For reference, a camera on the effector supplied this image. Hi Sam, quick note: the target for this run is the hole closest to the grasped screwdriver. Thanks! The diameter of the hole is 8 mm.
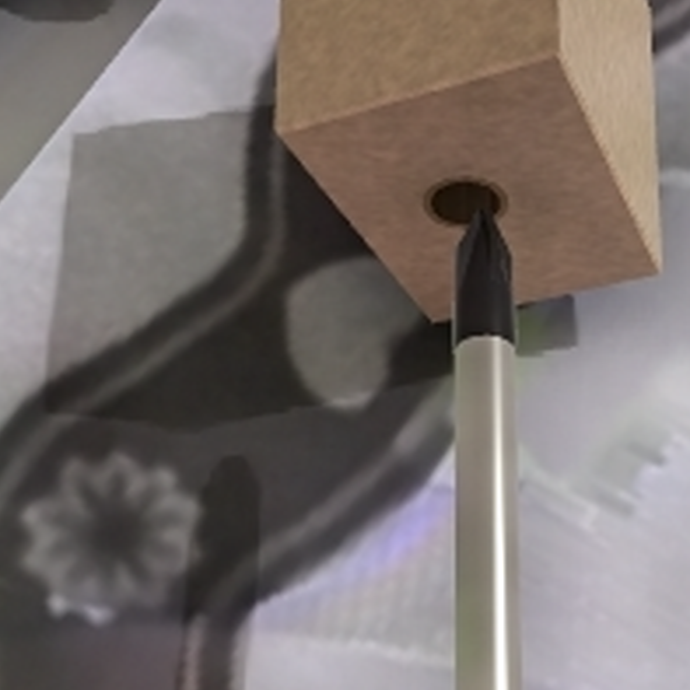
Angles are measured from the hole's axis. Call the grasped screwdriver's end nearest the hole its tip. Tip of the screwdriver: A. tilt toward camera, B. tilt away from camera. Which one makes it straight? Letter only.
A
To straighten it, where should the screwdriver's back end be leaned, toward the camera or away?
It should be leaned away from the camera.
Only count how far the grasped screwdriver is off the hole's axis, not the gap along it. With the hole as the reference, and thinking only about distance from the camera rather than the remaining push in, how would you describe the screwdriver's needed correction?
Further from the camera
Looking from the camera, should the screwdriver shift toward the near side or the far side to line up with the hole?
Far side
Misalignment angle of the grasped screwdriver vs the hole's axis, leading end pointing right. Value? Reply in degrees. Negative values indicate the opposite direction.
0
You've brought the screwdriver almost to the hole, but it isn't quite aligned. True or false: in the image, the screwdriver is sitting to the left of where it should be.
False
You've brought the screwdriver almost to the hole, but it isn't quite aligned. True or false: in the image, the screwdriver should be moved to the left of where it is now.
True
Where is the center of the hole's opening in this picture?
[465, 203]
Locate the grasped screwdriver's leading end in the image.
[483, 212]
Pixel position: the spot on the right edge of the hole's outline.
[500, 203]
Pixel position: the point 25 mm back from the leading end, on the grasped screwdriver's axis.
[485, 422]
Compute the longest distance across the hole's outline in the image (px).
69
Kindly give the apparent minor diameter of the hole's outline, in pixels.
43
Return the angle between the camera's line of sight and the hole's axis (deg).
55
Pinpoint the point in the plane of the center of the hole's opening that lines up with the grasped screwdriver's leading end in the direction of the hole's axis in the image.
[483, 152]
